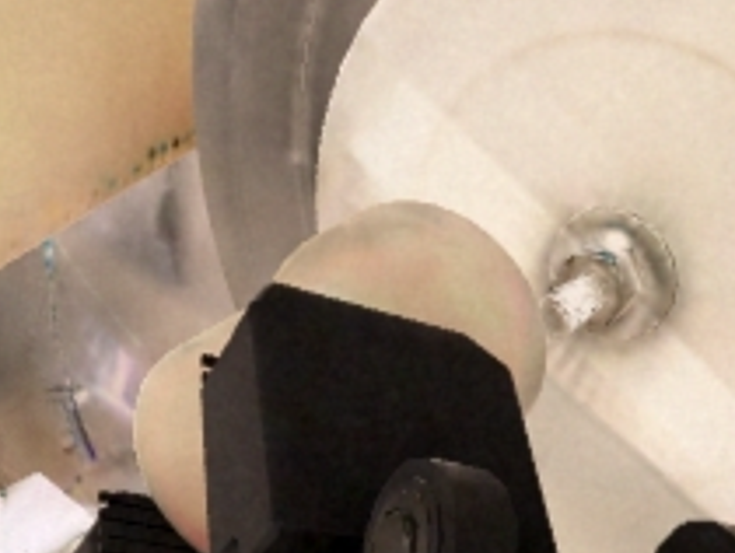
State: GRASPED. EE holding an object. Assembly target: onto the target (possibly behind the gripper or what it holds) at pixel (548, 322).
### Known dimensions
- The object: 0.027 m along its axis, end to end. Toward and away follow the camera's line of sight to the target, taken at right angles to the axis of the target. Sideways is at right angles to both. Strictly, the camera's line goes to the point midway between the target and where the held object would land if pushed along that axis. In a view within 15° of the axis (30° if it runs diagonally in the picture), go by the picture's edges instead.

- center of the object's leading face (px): (427, 328)
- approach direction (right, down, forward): [0.53, -0.39, 0.76]
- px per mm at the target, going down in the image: 9.7
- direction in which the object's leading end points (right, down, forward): [0.50, -0.41, 0.76]

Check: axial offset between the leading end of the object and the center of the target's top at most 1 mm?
no
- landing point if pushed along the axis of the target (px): (579, 229)

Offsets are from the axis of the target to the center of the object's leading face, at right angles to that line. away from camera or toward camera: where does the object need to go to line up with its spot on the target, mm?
away from camera, 9.3 mm

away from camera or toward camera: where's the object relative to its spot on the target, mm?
toward camera, 9.3 mm
